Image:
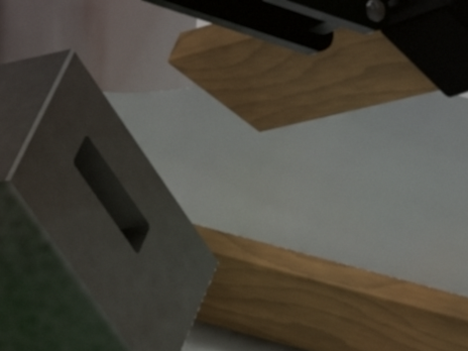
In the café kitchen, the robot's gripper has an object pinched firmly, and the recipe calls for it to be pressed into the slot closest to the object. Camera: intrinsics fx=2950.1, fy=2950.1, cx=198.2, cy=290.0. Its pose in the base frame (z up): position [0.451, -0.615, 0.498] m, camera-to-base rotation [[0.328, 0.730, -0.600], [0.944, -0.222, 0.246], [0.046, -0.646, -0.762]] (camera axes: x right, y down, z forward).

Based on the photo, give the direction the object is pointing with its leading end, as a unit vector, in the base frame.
[-0.60, -0.38, -0.70]

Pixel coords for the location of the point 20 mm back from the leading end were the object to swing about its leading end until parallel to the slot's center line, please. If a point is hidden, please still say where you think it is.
(312, 63)

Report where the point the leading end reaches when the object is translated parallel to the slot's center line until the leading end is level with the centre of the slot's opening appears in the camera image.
(87, 110)

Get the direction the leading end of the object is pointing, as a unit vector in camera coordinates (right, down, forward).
[-0.59, 0.10, 0.80]

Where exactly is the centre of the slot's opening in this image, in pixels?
(112, 194)

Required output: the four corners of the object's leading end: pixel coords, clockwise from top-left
(179, 30), (273, 102), (259, 134), (164, 62)

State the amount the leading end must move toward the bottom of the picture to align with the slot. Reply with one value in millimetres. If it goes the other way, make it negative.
17

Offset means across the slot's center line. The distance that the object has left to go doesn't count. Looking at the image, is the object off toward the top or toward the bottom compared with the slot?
It's off toward the top of the image.

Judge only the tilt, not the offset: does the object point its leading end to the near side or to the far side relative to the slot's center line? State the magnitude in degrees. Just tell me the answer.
20° to the far side

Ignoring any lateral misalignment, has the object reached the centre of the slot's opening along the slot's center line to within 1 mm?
no

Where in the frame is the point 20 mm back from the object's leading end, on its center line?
(287, 65)

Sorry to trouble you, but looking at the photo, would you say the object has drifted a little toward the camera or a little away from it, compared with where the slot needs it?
toward

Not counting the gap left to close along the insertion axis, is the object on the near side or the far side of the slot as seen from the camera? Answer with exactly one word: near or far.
near

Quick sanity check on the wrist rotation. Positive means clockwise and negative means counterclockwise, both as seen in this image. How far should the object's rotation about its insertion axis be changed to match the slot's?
10°

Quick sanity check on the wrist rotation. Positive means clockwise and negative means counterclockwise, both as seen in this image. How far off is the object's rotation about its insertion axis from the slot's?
-10°

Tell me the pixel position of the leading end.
(219, 83)

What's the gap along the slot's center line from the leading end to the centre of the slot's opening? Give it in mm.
30 mm
